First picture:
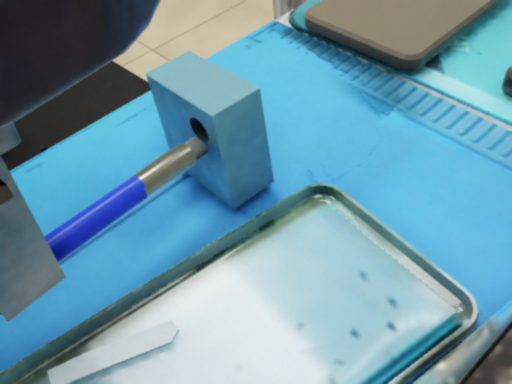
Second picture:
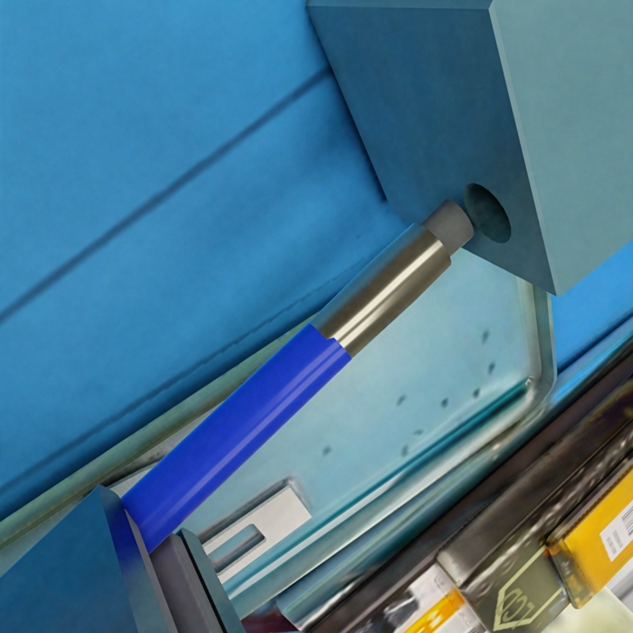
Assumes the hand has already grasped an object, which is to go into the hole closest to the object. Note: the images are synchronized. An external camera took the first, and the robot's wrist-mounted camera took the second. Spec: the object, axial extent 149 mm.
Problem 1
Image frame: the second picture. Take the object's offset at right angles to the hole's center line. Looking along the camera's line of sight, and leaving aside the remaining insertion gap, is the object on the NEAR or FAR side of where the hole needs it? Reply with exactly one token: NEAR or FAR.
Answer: FAR
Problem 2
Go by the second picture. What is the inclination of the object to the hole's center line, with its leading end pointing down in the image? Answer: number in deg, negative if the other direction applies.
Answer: -6
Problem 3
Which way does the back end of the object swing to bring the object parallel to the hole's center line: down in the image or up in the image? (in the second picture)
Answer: up
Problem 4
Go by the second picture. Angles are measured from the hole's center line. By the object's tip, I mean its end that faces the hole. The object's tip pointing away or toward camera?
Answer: toward
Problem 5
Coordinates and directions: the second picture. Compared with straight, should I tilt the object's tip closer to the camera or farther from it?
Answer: Farther from the camera.
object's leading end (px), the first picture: (200, 144)
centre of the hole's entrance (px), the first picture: (199, 130)
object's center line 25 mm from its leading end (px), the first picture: (145, 183)
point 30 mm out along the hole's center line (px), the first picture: (126, 173)
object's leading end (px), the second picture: (458, 218)
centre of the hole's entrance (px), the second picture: (486, 213)
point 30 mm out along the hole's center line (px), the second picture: (325, 335)
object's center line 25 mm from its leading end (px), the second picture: (341, 329)
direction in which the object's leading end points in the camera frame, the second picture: [0.73, -0.68, 0.08]
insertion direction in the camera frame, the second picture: [0.79, -0.59, 0.14]
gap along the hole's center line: 1.8 mm
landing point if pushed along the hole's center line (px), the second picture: (467, 211)
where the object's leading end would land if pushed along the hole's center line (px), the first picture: (204, 142)
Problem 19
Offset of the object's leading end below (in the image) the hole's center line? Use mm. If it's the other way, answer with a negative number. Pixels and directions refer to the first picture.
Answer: +4.5
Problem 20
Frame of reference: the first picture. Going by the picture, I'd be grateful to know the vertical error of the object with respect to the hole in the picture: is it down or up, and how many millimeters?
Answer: Down, 4.5 mm
